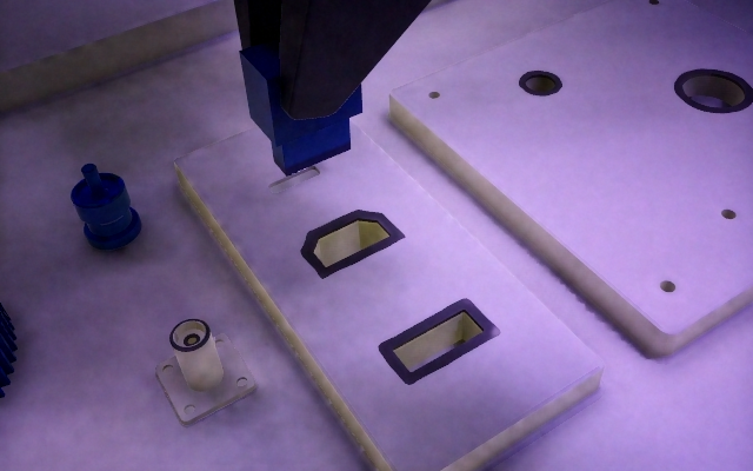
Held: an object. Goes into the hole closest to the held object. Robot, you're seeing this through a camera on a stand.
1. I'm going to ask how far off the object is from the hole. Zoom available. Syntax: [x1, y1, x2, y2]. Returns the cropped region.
[210, 60, 450, 300]
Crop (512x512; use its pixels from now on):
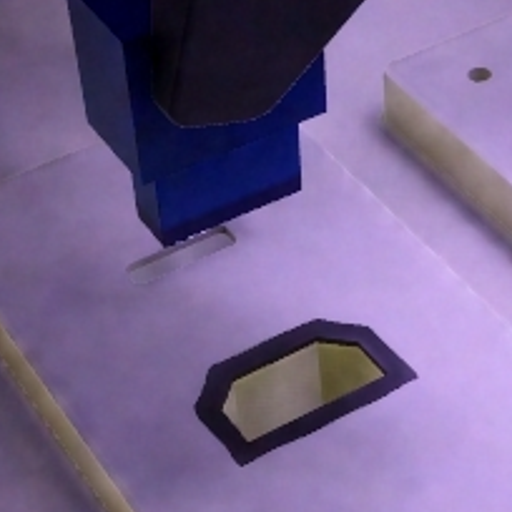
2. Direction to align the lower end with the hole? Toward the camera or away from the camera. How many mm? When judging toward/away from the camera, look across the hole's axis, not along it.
Toward, 3.0 mm
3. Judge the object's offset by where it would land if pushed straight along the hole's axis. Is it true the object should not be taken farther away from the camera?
Yes
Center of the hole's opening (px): [296, 381]
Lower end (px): [215, 197]
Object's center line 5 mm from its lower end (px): [211, 159]
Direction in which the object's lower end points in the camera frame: [0.02, 0.70, 0.72]
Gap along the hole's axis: 25.5 mm
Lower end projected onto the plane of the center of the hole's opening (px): [240, 369]
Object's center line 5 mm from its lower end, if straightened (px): [210, 159]
